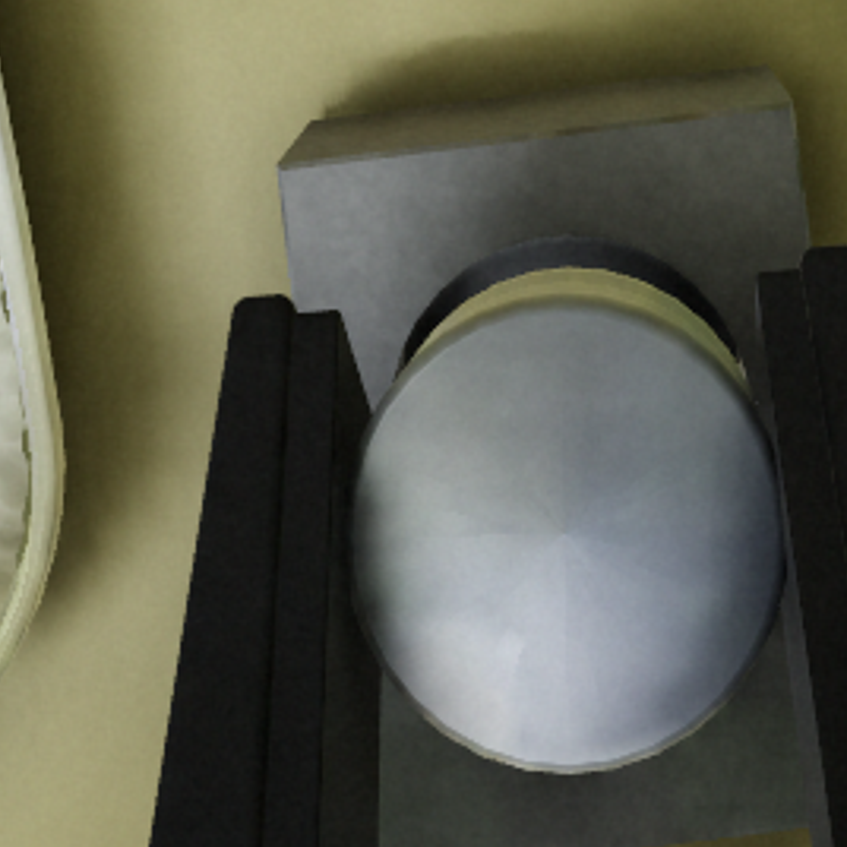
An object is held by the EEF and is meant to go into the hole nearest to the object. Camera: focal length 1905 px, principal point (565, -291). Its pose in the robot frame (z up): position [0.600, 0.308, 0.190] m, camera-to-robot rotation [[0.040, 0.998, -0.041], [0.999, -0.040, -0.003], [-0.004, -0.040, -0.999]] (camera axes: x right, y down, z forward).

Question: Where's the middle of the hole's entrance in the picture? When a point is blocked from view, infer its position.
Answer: (570, 418)
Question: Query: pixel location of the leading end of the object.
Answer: (573, 465)
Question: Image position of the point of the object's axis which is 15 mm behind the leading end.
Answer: (567, 509)
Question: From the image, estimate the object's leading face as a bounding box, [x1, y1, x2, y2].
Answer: [382, 265, 766, 672]
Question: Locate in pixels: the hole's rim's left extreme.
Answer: (388, 417)
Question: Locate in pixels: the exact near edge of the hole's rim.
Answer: (570, 235)
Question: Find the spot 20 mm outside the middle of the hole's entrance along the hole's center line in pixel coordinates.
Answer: (569, 504)
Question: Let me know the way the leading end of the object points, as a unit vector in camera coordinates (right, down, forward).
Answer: [0.03, 0.19, 0.98]
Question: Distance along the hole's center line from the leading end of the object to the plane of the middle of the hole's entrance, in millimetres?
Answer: 22.9 mm
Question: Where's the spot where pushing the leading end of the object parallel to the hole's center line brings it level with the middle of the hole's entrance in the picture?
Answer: (573, 371)
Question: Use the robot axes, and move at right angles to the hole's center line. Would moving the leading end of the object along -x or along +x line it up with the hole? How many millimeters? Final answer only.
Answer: 4.0 mm +x
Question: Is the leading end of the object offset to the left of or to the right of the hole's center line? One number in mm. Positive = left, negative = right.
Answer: -0.3
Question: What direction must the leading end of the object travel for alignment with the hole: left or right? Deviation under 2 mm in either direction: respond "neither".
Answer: neither
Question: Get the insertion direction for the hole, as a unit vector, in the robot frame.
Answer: [0.00, 0.00, -1.00]
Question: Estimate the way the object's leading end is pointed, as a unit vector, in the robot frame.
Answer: [0.15, 0.02, -0.99]
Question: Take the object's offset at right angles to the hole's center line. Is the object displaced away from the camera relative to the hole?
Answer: No
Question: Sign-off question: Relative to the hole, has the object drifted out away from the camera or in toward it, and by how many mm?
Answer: In toward the camera, 4.0 mm
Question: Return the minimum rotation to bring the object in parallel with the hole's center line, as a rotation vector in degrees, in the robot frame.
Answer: [-1, 9, 0]
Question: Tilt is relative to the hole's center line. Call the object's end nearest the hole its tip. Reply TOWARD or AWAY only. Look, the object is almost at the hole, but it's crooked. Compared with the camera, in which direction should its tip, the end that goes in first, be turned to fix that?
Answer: TOWARD
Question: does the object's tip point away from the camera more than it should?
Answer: yes
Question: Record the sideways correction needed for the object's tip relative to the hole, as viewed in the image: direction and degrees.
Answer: Left, 2°
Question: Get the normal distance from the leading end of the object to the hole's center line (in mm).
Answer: 4.0
